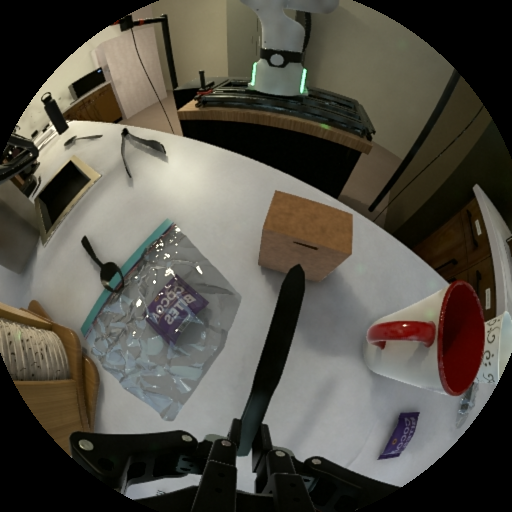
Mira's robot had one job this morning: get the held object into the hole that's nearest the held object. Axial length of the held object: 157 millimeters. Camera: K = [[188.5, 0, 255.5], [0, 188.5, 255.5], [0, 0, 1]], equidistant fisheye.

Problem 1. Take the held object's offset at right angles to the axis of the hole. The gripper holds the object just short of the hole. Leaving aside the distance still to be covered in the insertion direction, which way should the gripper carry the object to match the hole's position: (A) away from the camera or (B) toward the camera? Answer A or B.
A

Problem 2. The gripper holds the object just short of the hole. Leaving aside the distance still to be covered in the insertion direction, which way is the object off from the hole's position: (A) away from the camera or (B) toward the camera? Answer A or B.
B

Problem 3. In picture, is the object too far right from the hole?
No

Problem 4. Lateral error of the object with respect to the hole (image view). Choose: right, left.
Left

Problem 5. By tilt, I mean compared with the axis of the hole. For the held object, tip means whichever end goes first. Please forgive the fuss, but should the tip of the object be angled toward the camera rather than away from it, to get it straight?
No

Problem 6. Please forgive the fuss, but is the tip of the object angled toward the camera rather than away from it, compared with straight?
Yes

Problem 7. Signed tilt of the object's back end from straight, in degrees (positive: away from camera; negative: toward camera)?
+10°
